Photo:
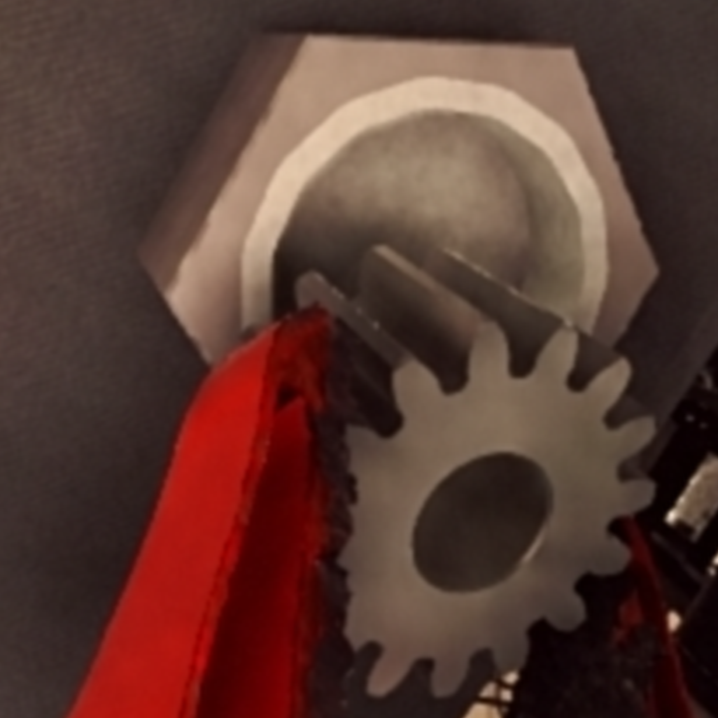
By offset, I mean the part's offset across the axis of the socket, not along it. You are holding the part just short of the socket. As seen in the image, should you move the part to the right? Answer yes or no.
Yes
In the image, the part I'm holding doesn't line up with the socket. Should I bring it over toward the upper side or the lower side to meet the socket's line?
upper
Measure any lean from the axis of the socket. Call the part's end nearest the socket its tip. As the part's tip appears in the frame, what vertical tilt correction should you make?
Tip tilted down
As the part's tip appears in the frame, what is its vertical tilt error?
Tip tilted up
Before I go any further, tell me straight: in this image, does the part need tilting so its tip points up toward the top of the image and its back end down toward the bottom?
No
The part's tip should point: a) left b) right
b
